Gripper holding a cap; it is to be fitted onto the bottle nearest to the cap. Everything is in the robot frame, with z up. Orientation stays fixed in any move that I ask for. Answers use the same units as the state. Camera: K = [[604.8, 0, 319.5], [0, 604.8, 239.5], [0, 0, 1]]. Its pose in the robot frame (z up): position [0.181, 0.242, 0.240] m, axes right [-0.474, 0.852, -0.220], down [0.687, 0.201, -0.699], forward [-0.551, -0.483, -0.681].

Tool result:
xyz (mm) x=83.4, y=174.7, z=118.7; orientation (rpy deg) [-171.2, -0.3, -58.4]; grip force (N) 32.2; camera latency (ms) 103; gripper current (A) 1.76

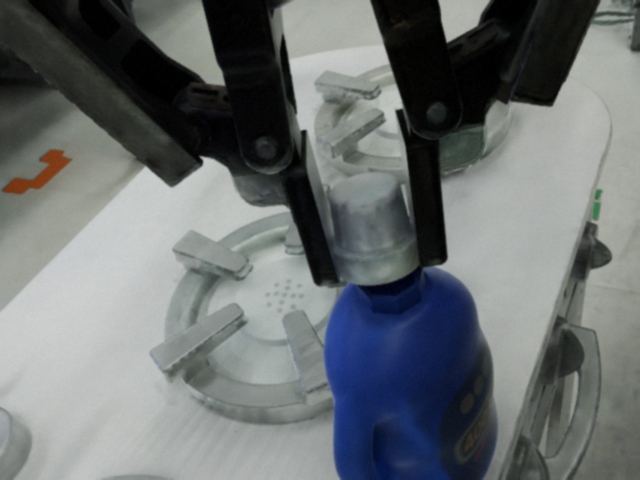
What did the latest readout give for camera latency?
103 ms
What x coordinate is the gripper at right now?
83.4 mm
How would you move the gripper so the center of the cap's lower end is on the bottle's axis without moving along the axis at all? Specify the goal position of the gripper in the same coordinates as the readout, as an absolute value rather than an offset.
x=83.0, y=176.7, z=118.7
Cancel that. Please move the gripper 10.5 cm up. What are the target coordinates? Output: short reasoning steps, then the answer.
Now at x=83.4, y=174.7, z=118.7
Move by x=0.0, y=0.0, z=105.0
x: 83.4 + 0.0 = 83.4
y: 174.7 + 0.0 = 174.7
z: 118.7 + 105.0 = 223.7
Final answer: x=83.4, y=174.7, z=223.7
